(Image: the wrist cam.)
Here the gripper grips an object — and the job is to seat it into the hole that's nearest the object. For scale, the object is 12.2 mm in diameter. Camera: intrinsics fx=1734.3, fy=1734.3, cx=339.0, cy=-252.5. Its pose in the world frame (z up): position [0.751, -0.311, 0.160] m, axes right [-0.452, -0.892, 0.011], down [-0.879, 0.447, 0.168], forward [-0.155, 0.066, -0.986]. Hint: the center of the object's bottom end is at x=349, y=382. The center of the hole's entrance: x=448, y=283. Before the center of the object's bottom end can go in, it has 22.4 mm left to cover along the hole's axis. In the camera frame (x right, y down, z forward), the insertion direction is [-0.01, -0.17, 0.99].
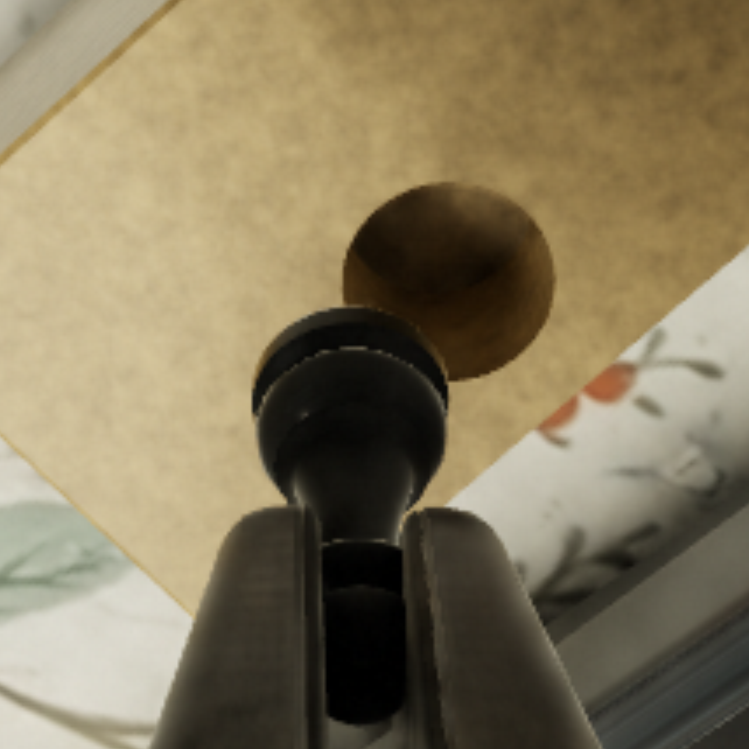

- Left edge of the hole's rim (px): x=341, y=293
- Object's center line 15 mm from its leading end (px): x=356, y=568
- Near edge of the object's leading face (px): x=340, y=302
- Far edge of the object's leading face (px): x=358, y=460
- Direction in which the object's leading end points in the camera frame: [-0.02, -0.33, 0.94]
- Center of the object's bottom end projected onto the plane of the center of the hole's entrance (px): x=344, y=226
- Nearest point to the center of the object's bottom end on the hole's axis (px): x=474, y=449
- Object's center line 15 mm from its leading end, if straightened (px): x=354, y=528
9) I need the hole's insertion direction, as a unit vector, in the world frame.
[0.00, 0.00, -1.00]
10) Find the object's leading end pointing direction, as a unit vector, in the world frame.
[0.16, -0.07, -0.99]
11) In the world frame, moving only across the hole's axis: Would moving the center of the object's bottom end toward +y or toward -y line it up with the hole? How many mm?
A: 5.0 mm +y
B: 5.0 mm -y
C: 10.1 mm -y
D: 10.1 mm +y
B
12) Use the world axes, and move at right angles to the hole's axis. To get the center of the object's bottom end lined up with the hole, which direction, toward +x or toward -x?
-x
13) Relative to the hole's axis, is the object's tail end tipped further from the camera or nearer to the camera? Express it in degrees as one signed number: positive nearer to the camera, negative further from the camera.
-10
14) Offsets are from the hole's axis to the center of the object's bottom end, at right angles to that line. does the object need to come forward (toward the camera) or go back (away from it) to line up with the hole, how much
back, 5.3 mm
